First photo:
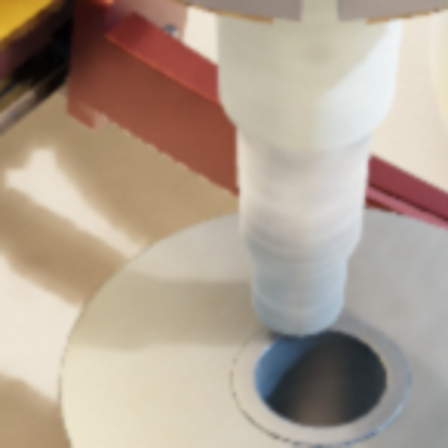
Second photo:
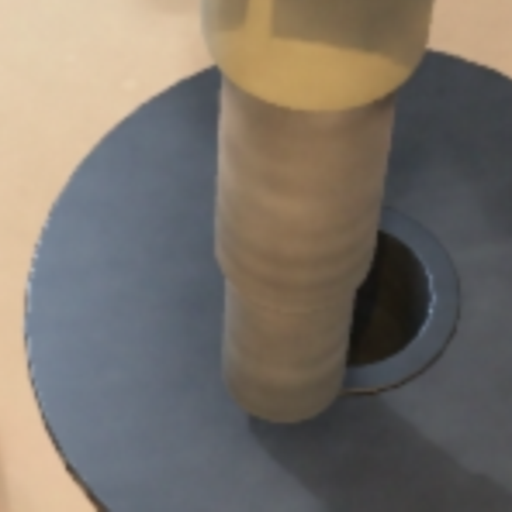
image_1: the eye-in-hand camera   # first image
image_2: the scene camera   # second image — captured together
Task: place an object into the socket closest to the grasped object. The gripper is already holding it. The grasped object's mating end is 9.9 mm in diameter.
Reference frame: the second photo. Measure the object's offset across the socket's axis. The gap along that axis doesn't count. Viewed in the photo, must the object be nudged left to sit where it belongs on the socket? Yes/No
No
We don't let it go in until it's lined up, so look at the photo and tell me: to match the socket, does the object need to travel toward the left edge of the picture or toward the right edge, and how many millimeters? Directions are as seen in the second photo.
Toward the right edge, 5.7 mm
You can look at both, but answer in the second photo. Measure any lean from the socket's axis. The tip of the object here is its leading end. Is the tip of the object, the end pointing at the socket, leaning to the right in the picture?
No
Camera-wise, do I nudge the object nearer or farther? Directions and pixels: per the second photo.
farther
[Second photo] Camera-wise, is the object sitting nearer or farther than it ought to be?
nearer
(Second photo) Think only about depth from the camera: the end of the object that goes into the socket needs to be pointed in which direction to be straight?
Away from the camera
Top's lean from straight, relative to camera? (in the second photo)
3° away from the camera.
